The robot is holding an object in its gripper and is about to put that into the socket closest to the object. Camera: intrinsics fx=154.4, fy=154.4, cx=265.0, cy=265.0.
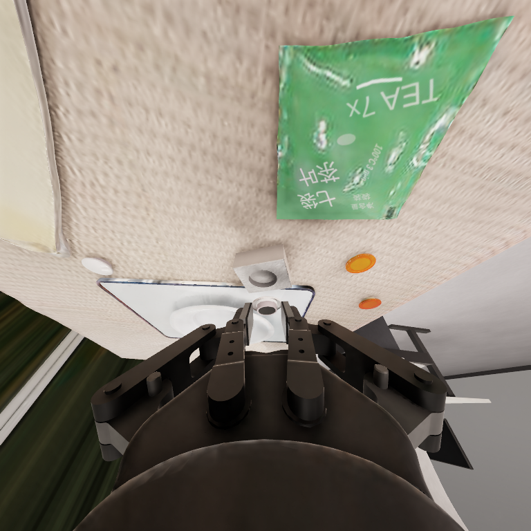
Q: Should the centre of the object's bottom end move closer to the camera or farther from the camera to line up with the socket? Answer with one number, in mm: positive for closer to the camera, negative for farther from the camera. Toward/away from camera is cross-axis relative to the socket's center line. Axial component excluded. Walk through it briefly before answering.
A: Leading end at (266, 300), socket at (262, 279)
Gap along the axis ≈ 22.6 mm
Pushed straight in, it lands at (266, 282)
Its miss has a component of 3.0 px farther from the camera
Scale that way ≈ 0.56 px/mm
Offset = 3.0 / 0.56 = 5.4 mm
Answer: 5.4
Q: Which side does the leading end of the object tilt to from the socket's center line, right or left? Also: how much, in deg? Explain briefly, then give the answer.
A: Leading end at (266, 300)
10 mm back along its center line: (266, 310)
If it were straight, that would be at (266, 310)
The difference has a component of 0.7 px right
At about 1.05 px/mm, that's 0.7 / 1.05 = 0.7 mm
Its back end leans asin(0.7 / 10) = 4° that way, so its leading end points left
Answer: left, 4°
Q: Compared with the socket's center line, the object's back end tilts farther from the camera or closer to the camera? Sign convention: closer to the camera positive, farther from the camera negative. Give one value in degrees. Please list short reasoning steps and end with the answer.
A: If it were straight, the object would be seen about 60° from end-on
It's seen about 60° from end-on
Its back end leans 60 - 60 = 0°
Answer: 0
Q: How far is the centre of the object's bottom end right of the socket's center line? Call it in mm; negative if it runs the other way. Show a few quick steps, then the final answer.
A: Leading end at (266, 300), socket at (262, 279)
Gap along the axis ≈ 22.6 mm
Pushed straight in, it lands at (266, 282)
Its miss has a component of 4.3 px right
Scale that way ≈ 0.92 px/mm
Offset = 4.3 / 0.92 = 4.7 mm
Answer: 4.7
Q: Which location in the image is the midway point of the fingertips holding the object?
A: (267, 314)
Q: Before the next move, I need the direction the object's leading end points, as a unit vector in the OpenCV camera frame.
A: [-0.04, -0.73, 0.68]
